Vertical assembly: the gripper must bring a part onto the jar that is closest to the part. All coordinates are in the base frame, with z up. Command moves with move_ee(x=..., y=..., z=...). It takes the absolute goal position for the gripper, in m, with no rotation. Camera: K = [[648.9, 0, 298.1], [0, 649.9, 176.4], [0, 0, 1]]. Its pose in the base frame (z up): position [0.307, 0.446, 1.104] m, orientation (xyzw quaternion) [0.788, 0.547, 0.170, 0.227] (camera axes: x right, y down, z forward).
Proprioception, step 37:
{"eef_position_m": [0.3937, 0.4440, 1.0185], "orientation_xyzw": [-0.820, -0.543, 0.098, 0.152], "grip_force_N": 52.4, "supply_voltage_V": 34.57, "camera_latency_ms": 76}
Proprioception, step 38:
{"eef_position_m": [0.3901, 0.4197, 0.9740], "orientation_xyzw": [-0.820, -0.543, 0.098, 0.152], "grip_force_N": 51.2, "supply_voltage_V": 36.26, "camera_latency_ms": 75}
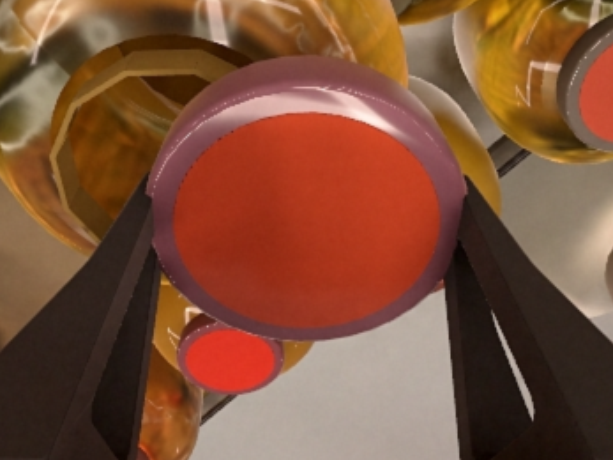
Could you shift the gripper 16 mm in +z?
move_ee(x=0.3901, y=0.4197, z=0.9900)
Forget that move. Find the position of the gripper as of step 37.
[0.3937, 0.4440, 1.0185]
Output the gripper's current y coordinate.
0.4197
